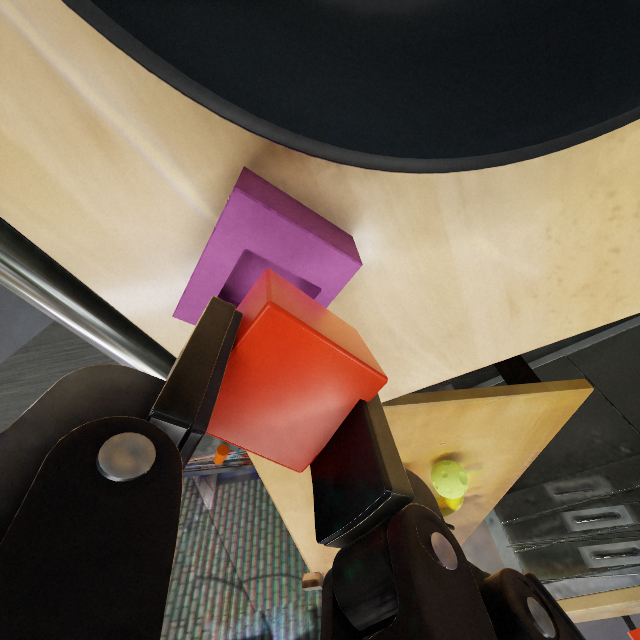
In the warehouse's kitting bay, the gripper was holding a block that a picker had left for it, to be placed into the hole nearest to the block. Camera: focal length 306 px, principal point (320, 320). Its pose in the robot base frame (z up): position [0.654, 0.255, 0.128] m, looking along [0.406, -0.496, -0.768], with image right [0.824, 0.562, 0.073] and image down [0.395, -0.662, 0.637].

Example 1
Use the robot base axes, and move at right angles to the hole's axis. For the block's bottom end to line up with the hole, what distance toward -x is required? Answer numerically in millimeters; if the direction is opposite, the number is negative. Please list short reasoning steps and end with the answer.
Move to the right ≈ -6.5 mm, along [0.90, 0.43, 0.00]
Move further from the camera ≈ 11.7 mm, along [0.43, -0.90, 0.00]
x: -6.5 × 0.9 + 11.7 × 0.43 = -0.8 mm
=> +0.8
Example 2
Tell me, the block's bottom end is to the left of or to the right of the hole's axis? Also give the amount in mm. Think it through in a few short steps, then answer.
Leading end at (281, 343), hole at (265, 300)
Gap along the axis ≈ 36.4 mm
Pushed straight in, it lands at (283, 277)
Its miss has a component of 16.6 px to the right
Scale that way ≈ 2.56 px/mm
Offset = 16.6 / 2.56 = 6.5 mm
=> Right, 6.5 mm
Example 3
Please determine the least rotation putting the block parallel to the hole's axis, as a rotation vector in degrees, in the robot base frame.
[16, 4, 0]
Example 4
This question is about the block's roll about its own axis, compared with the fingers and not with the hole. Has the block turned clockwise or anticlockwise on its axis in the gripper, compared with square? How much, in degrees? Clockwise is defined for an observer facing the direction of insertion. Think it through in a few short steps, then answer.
Across its leading end, its midline runs from (232, 313) to (323, 369)
Square in the fingers, that would run from (229, 318) to (326, 365)
So it's rolled about 6° clockwise
=> Clockwise, 6°
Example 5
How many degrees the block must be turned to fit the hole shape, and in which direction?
7° counterclockwise
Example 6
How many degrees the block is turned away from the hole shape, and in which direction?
7° clockwise
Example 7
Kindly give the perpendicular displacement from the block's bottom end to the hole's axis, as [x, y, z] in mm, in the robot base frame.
[-0.9, -13.4, 0.0]
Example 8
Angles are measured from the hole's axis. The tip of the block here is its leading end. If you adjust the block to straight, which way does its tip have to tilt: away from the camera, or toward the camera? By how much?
Toward the camera, 17 degrees
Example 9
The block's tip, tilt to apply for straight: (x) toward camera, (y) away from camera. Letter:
x
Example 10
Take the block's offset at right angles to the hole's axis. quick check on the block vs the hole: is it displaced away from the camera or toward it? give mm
toward the camera, 11.7 mm
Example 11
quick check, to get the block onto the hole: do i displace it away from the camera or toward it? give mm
away from the camera, 11.7 mm
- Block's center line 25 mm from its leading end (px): (287, 395)
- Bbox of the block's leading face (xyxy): [200, 265, 357, 405]
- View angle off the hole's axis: 36°
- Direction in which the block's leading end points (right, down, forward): [-0.17, -0.40, 0.90]
